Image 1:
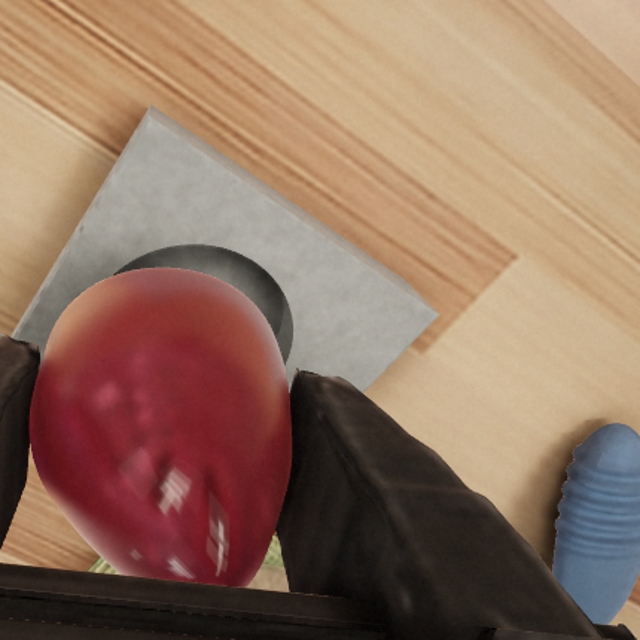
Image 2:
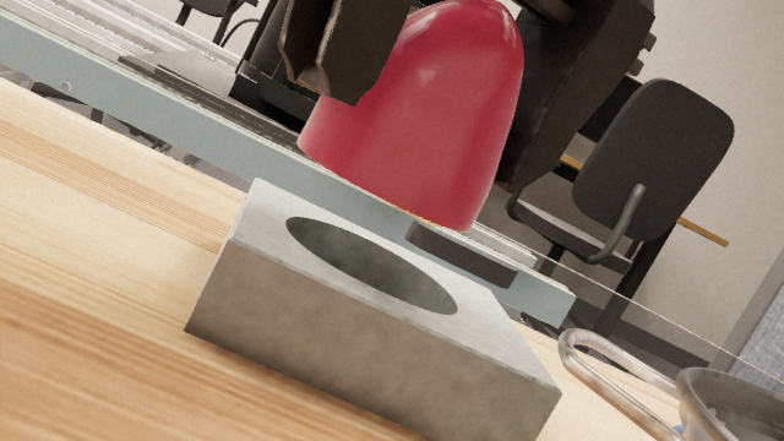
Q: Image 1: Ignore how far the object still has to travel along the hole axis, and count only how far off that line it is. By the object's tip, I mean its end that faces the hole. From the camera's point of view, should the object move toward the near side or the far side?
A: Toward the far side.
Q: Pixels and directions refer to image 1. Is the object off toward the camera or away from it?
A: toward
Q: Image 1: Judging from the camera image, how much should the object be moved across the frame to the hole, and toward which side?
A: 5.6 mm toward the right
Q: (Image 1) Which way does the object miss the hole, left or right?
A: left
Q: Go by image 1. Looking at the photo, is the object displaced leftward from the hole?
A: Yes
